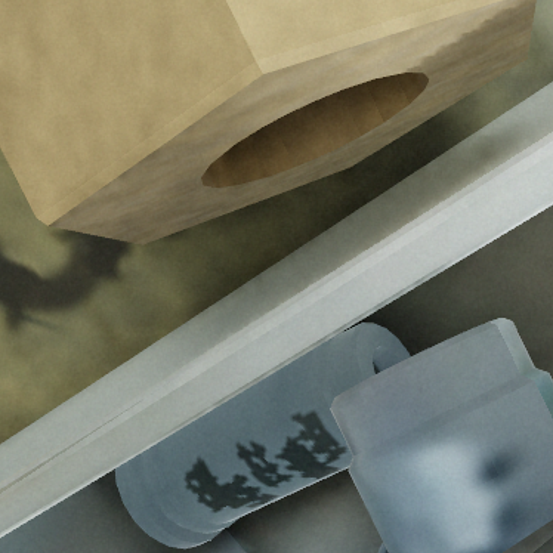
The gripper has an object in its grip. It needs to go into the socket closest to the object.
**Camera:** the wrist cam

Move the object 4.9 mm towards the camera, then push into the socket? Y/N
No. That move goes the wrong way. Tilt the object's tail end 3° away from the camera, pivoting on its leading end. Move the object 4.9 mm away from the camera. Then slide it straight in.

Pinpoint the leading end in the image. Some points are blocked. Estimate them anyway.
[418, 358]

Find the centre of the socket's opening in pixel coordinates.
[317, 132]

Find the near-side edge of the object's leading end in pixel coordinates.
[415, 353]

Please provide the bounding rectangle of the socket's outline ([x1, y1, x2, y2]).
[201, 72, 428, 187]

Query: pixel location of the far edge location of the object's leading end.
[421, 362]

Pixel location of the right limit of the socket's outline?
[430, 79]

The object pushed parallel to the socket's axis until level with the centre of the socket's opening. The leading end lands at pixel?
[300, 119]

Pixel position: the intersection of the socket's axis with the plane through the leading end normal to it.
[426, 354]
